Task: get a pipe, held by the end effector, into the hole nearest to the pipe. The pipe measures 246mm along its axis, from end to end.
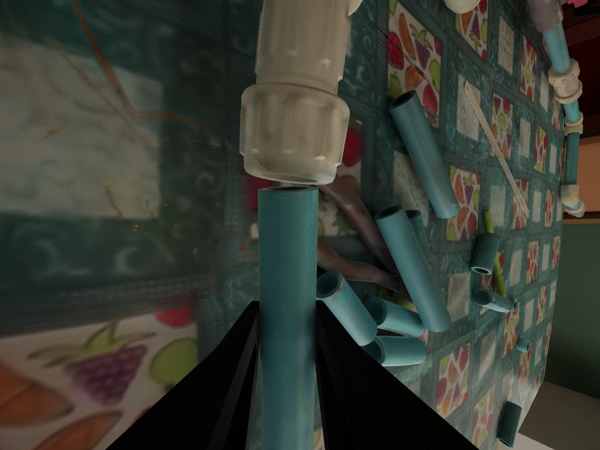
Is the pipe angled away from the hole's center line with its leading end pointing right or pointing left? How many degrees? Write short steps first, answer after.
Leading end at (288, 186)
50 mm back along its center line: (287, 319)
If it were straight, that would be at (273, 327)
The difference has a component of 13.9 px right
At about 2.72 px/mm, that's 13.9 / 2.72 = 5.1 mm
Its rear end leans asin(5.1 / 50) = 6° that way, so its leading end points left
Answer: Left, 6°
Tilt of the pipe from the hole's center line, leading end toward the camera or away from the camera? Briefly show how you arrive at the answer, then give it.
Leading end at (288, 186)
50 mm back along its center line: (287, 319)
If it were straight, that would be at (273, 327)
The difference has a component of 7.1 px away from the camera
At about 1.14 px/mm, that's 7.1 / 1.14 = 6.2 mm
Its rear end leans asin(6.2 / 50) = 7° that way, so its leading end points toward the camera
Answer: Toward
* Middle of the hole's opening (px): (289, 178)
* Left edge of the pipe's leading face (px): (257, 186)
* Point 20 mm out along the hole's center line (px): (284, 229)
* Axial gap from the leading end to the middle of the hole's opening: 4.2 mm
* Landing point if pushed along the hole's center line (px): (289, 174)
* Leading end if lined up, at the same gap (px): (288, 189)
